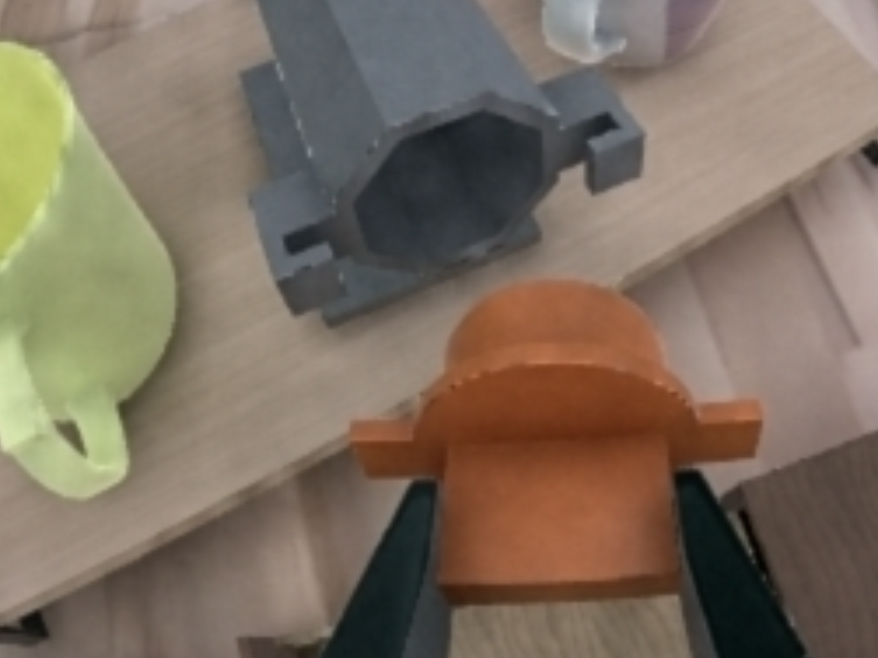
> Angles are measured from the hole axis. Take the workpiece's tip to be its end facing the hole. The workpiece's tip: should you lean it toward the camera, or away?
toward
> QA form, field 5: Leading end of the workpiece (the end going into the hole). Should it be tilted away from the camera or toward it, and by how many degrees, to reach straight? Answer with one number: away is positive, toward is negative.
-20°
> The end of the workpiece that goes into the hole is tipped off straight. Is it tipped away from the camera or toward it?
away
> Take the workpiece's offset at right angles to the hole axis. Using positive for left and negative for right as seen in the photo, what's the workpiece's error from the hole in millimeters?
-2.2 mm
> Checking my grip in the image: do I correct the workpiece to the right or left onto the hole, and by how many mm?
Left, 2.2 mm
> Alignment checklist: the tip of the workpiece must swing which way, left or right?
left
